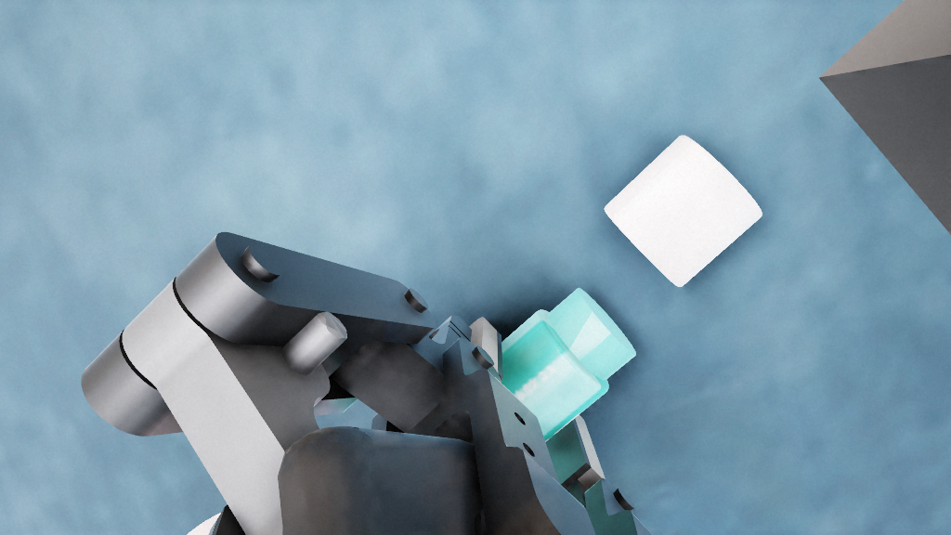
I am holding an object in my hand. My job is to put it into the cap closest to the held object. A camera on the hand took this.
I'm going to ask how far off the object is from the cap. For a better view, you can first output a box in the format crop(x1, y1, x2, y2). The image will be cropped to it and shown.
crop(430, 150, 780, 500)
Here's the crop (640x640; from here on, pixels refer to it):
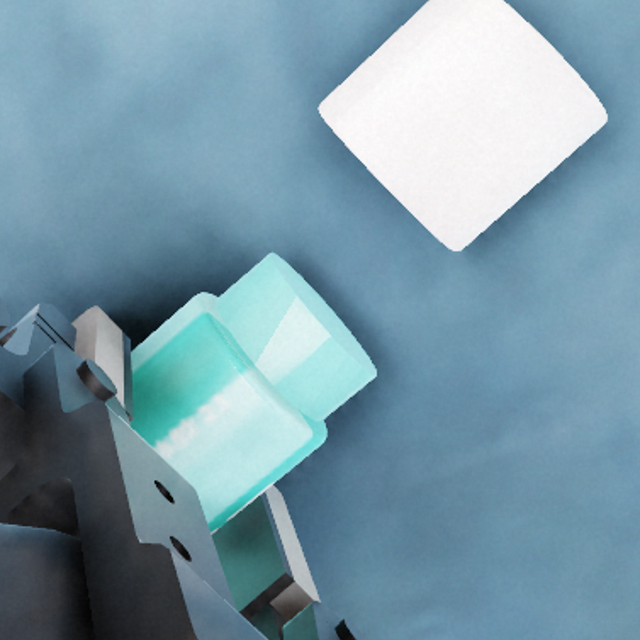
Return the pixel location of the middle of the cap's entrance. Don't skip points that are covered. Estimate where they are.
[385, 180]
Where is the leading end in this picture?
[324, 312]
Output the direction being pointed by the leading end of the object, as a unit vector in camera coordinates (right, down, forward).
[0.72, -0.66, -0.21]
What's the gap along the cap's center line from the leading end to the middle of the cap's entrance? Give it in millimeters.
17 mm
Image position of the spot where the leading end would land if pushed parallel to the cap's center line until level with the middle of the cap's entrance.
[425, 222]
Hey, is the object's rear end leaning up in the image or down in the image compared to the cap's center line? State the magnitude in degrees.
1 degree up
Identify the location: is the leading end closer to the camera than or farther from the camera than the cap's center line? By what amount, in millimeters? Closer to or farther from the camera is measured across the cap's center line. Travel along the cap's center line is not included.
Unclear from this view: somewhere between 6 mm closer and 13 mm farther. I'd look again from closer, or from another side.
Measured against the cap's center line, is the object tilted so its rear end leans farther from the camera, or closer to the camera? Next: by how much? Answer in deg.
1 degree closer
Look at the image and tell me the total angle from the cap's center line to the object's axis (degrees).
2
